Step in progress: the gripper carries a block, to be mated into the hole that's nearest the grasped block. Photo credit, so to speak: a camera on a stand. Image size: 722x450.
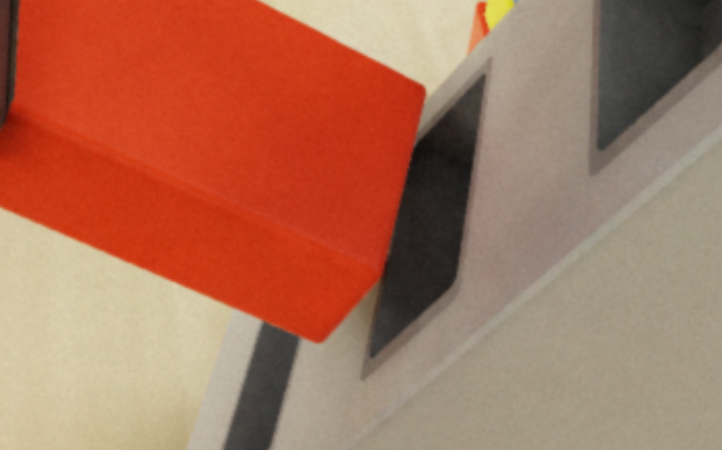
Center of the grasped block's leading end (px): (379, 209)
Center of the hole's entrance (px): (431, 206)
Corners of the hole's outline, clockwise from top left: (486, 70), (455, 283), (367, 362), (412, 148)
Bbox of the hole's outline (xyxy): [367, 70, 486, 362]
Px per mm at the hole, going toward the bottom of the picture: 9.1
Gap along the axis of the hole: 4.3 mm
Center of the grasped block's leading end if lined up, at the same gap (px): (398, 189)
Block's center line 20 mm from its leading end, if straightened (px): (220, 128)
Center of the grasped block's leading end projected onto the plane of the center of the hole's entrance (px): (411, 225)
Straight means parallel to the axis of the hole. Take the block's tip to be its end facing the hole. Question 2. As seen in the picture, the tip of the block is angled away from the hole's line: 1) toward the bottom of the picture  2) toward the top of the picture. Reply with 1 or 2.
2
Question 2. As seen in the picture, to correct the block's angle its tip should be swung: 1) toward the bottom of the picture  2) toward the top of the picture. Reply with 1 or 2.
1
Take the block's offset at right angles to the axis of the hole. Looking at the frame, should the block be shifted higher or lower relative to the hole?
Higher
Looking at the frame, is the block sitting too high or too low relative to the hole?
Too low
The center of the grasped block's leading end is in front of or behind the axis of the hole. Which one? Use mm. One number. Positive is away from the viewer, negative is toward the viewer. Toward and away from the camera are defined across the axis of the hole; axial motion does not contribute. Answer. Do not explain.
3.0
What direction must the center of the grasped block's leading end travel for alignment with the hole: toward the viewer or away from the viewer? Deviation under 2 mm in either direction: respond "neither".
Toward
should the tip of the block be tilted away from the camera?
yes
